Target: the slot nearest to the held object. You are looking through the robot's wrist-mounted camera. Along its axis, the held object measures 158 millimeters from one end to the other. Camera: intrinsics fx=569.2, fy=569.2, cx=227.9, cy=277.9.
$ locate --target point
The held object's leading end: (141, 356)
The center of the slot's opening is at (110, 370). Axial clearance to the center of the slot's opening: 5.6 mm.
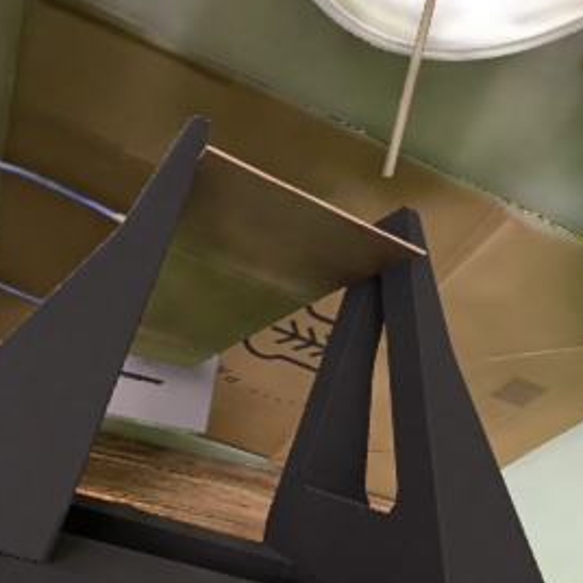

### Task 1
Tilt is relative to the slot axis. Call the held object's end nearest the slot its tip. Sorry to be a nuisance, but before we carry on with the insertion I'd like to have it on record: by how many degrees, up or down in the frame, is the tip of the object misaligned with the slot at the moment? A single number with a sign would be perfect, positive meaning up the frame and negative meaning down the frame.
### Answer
-3°

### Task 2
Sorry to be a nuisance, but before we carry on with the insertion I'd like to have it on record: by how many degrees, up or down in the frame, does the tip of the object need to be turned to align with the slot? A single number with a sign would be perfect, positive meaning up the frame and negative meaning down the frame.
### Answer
+3°

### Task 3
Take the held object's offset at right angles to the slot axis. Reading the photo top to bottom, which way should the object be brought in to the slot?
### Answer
Toward the bottom

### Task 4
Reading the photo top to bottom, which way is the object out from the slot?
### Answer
Toward the top

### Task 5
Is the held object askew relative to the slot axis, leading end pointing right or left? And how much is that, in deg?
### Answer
left, 4 degrees

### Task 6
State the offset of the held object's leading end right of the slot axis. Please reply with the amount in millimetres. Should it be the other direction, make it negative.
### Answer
12.3

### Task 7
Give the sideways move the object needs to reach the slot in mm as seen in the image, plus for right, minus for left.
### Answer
-12.3 mm

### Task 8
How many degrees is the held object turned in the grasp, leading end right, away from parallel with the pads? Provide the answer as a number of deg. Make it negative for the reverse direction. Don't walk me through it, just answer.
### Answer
-1
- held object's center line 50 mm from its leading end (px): (170, 331)
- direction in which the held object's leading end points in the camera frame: [-0.34, 0.30, 0.89]
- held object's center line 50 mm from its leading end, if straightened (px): (159, 337)
